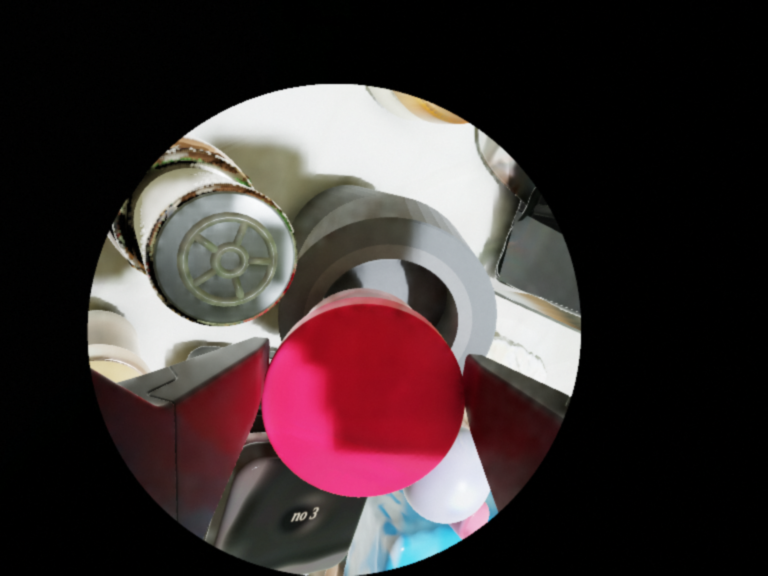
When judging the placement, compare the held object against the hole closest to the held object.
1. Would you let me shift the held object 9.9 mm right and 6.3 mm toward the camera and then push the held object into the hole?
No. Swing the held object's rear end 2 degrees left and 13 degrees away from the camera, pivoting on its leading end. Then make that move, and push it straight in.
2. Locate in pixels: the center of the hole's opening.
(388,325)
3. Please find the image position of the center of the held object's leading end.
(362,354)
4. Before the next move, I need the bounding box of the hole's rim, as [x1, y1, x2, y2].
[318, 259, 458, 384]
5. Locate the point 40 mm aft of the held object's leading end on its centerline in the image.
(364,399)
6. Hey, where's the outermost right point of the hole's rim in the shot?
(458,323)
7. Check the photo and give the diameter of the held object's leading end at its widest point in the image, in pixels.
135 px
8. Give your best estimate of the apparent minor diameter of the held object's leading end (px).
129 px
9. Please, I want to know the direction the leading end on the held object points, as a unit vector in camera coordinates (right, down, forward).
[-0.06, -0.16, 0.98]
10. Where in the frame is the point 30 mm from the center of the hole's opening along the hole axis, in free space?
(392,369)
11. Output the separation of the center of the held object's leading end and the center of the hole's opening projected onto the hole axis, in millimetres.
9.7 mm
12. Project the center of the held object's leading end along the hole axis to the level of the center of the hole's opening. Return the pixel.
(362,340)
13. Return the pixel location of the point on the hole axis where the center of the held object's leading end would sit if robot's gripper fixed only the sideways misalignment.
(389,338)
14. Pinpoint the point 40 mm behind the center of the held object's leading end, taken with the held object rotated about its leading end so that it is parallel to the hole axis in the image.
(360,428)
